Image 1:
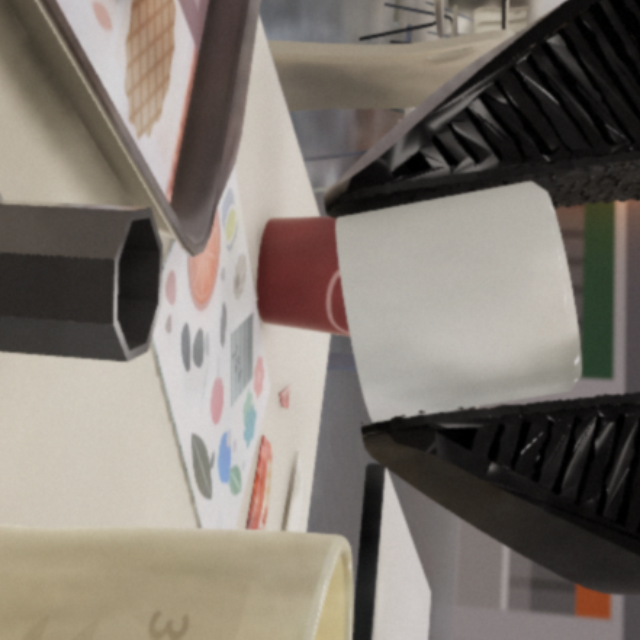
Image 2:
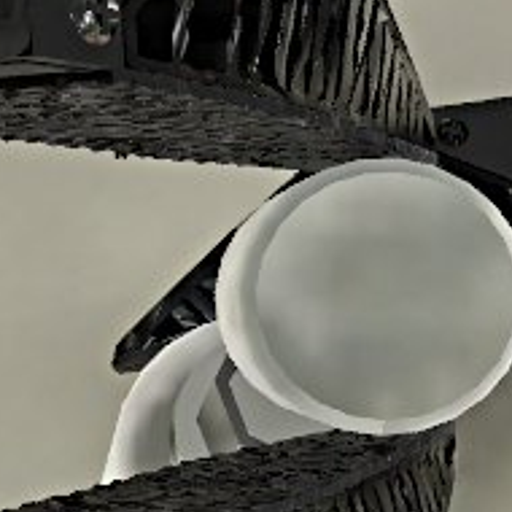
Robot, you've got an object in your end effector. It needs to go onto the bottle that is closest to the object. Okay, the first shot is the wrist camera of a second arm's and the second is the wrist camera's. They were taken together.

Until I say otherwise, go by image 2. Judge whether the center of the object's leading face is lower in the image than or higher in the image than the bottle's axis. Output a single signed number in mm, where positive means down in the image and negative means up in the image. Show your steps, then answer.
Leading end at [351, 298], bottle at [312, 383]
Gap along the axis ≈ 30.0 mm
Pushed straight on, it lands at [311, 360]
Its miss has a component of 22.8 px up in the image
Scale that way ≈ 7.94 px/mm
Offset = 22.8 / 7.94 = 2.9 mm
Final answer: -2.9
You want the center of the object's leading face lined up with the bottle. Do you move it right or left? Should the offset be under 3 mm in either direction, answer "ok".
ok
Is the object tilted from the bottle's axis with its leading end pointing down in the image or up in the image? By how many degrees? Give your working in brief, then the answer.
Leading end at [351, 298]
20 mm back along its center line: [381, 296]
If it were straight, that would be at [384, 247]
The difference has a component of 47.0 px down in the image
At about 9.58 px/mm, that's 47.0 / 9.58 = 4.9 mm
Its rear end leans asin(4.9 / 20) = 14° that way, so its leading end points up in the image
Final answer: 14° up
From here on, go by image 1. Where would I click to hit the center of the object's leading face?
[356, 319]
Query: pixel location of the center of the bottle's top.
[139, 283]
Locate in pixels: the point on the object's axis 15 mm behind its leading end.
[471, 299]
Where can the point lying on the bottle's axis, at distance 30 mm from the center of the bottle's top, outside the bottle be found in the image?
[358, 297]
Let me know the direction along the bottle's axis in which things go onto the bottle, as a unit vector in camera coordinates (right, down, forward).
[-0.97, -0.06, 0.22]
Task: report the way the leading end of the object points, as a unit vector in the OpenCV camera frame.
[-0.97, 0.18, 0.15]
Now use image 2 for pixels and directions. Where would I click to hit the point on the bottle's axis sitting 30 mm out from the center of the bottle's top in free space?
[352, 324]
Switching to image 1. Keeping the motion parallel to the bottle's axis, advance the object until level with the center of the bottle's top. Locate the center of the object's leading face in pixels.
[137, 304]
